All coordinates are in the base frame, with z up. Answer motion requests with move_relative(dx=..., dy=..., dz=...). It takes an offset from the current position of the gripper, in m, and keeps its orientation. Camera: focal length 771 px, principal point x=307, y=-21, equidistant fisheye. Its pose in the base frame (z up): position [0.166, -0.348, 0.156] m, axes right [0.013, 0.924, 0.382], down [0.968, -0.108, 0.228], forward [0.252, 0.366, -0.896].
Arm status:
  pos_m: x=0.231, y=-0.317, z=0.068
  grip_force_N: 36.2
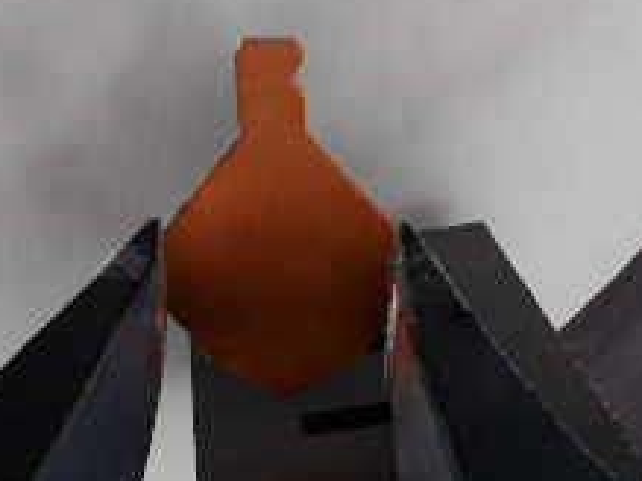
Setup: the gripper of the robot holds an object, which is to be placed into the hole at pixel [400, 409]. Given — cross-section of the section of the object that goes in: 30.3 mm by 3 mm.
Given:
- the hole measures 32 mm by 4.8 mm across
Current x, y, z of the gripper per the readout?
x=0.231, y=-0.317, z=0.068
